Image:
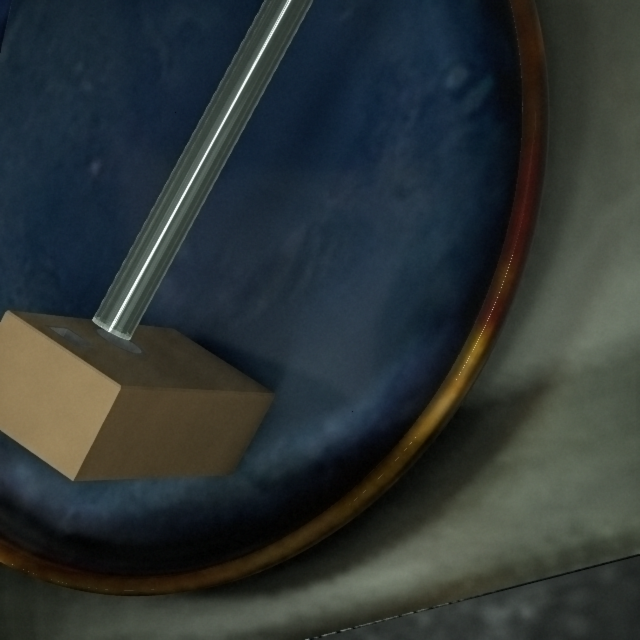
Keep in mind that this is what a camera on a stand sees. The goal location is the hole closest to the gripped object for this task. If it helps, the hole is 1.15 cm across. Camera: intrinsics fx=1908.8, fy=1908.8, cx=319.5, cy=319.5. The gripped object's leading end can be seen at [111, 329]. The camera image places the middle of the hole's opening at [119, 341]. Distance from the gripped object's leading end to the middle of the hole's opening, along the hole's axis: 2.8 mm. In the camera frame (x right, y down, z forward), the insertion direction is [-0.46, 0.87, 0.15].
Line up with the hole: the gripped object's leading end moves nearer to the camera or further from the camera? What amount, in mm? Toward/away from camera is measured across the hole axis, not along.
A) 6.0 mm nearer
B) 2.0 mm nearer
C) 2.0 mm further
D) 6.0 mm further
D

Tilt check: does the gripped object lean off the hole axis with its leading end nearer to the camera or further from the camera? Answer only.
nearer

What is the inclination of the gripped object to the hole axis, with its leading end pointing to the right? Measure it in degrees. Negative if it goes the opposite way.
-1

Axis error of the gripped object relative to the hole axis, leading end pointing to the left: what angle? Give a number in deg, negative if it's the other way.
1
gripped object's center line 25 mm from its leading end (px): [162, 234]
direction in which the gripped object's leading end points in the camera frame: [-0.48, 0.87, 0.08]
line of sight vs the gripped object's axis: 82°
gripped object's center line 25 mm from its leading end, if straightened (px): [160, 234]
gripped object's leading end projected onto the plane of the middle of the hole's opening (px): [105, 340]
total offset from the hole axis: 6.6 mm
